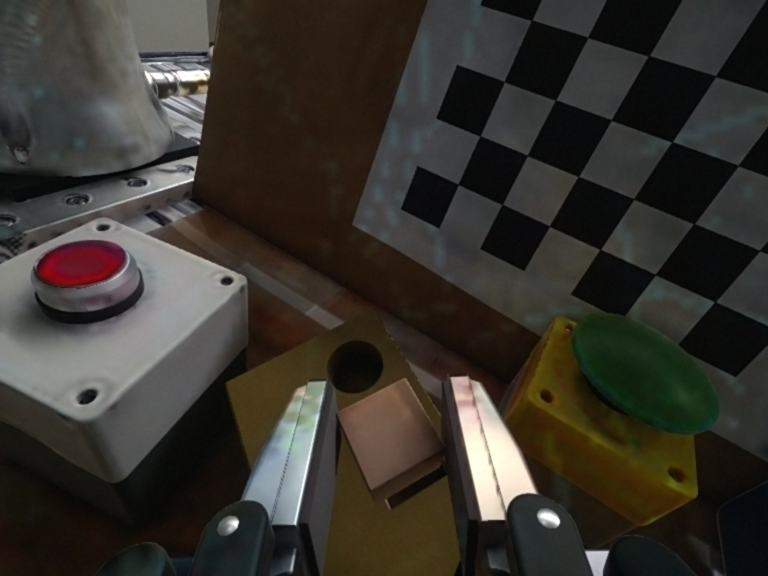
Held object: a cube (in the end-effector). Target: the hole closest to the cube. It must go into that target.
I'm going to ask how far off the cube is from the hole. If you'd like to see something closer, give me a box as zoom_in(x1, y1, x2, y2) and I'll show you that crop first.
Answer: zoom_in(290, 380, 480, 570)
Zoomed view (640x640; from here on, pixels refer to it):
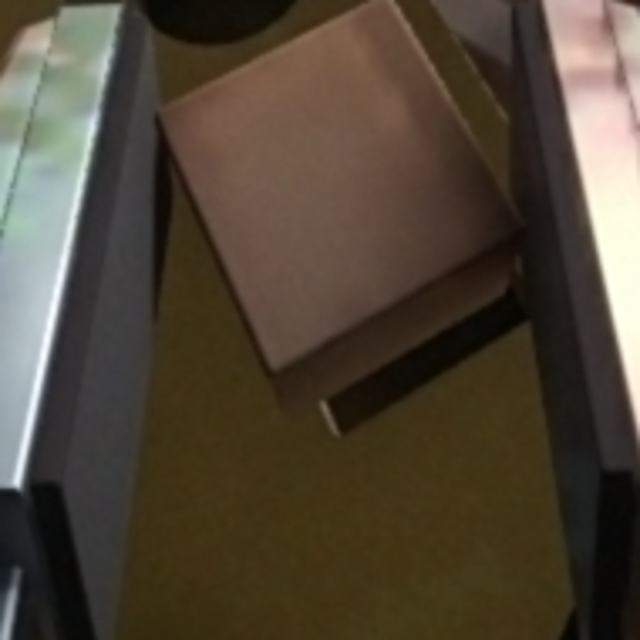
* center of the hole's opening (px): [382, 263]
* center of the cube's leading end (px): [340, 239]
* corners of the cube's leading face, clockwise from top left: [182, 188], [387, 79], [507, 293], [286, 423]
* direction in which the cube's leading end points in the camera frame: [0.04, 0.59, 0.81]
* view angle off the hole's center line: 13 deg
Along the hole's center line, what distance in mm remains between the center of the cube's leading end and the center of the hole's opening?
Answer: Can't tell exactly from nearly end-on: about 10 to 25 mm. A look from the side would settle it.
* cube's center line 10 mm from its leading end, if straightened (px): [327, 206]
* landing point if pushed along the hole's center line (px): [362, 293]
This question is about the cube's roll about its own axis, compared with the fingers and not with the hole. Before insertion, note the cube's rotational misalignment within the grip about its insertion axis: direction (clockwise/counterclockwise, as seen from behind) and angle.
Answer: Counterclockwise, 26°
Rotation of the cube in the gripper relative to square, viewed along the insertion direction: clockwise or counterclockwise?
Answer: Counterclockwise
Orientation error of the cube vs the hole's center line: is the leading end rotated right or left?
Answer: left
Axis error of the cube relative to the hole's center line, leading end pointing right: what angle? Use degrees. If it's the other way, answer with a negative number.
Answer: -4
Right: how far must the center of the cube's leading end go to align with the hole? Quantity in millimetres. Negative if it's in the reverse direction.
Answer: 2
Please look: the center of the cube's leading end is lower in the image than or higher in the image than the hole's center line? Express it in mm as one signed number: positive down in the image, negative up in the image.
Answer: 3
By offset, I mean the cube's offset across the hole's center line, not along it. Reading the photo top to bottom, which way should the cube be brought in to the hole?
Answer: Toward the top
